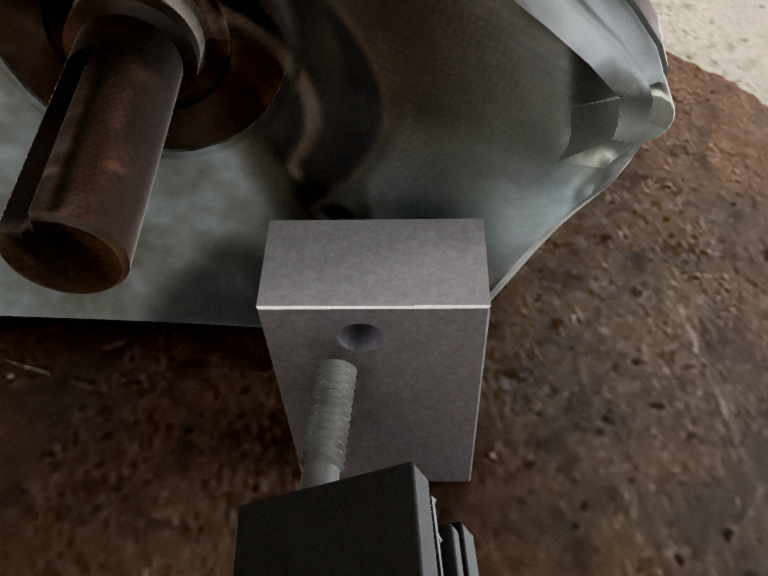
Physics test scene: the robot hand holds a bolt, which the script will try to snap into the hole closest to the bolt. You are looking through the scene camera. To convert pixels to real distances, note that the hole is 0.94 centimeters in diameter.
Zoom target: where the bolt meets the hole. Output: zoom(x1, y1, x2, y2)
zoom(250, 250, 480, 480)
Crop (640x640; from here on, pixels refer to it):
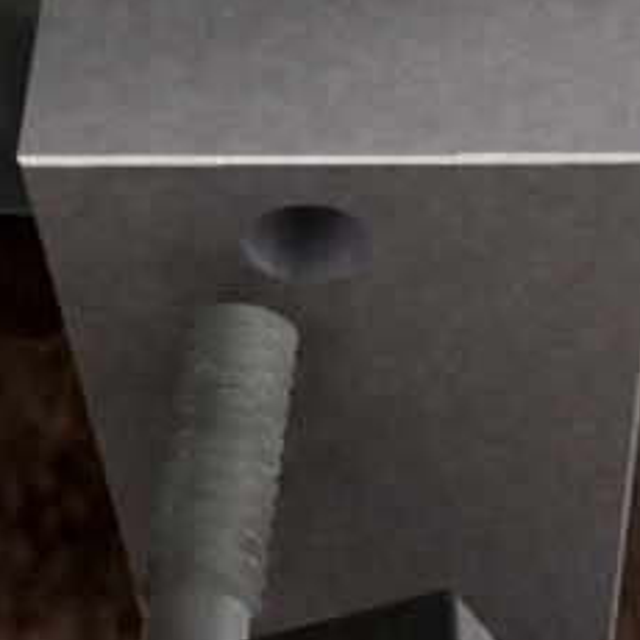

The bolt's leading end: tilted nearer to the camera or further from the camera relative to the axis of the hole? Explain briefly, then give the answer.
If it were straight, the bolt would be seen about 57° from end-on
It's seen about 59° from end-on
Its back end leans 59 - 57 = 2° further from the camera, so its leading end points nearer to the camera
=> Nearer

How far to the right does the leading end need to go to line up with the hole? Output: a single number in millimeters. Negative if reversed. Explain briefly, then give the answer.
Leading end at (241,334), hole at (310,244)
Gap along the axis ≈ 7.9 mm
Pushed straight in, it lands at (247,238)
Its miss has a component of 62.5 px to the left
Scale that way ≈ 14.26 px/mm
Offset = 62.5 / 14.26 = 4.4 mm
=> 4.4

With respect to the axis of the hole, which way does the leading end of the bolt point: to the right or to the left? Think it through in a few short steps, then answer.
Leading end at (241,334)
20 mm back along its center line: (199,609)
If it were straight, that would be at (221,607)
The difference has a component of 22.2 px to the left
At about 16.16 px/mm, that's 22.2 / 16.16 = 1.4 mm
Its back end leans asin(1.4 / 20) = 4° that way, so its leading end points to the right
=> Right

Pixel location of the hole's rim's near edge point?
(313,204)

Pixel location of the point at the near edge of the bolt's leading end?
(242,303)

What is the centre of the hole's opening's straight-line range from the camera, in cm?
15.1 cm

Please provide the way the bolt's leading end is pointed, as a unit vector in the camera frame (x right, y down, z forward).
[0.09, -0.79, 0.61]
